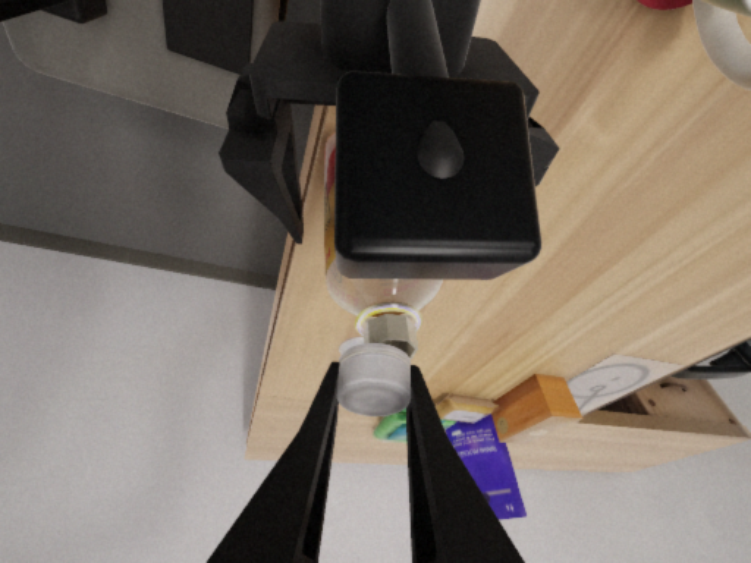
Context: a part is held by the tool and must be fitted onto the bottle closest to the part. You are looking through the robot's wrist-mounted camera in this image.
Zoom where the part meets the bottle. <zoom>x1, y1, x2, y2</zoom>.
<zoom>310, 270, 480, 440</zoom>
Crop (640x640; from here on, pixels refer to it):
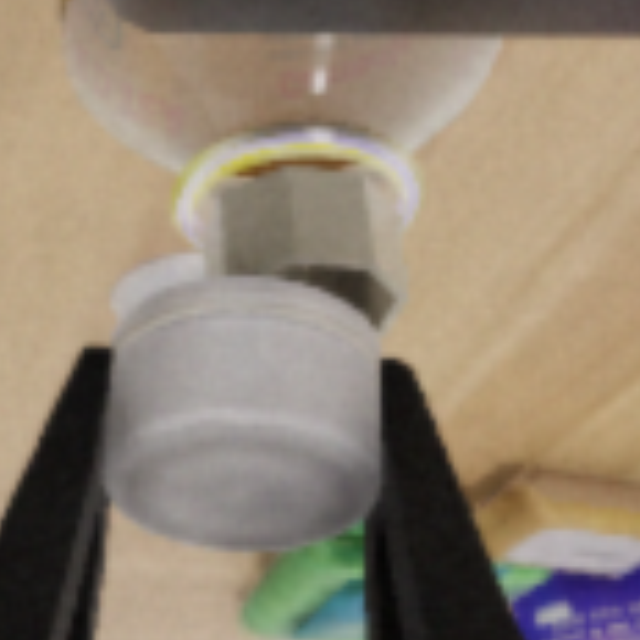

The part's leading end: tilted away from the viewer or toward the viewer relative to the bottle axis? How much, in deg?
Away, 5 degrees

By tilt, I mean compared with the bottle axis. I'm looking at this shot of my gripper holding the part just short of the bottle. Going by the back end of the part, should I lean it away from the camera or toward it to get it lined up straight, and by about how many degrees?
Away from the camera, 5°

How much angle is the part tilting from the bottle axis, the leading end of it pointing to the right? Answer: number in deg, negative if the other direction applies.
4

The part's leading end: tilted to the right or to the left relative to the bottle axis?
Right

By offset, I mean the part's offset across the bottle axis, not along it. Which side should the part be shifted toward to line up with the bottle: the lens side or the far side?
the far side

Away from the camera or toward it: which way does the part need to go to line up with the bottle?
away
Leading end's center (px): (245, 356)
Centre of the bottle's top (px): (308, 309)
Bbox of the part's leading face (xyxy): [110, 275, 382, 425]
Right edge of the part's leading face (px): (382, 355)
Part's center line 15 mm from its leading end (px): (241, 485)
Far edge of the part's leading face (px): (252, 425)
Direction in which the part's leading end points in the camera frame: [0.03, -0.69, 0.72]
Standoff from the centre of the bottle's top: 8.1 mm
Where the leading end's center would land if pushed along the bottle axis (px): (242, 291)
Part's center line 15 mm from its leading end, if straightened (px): (253, 490)
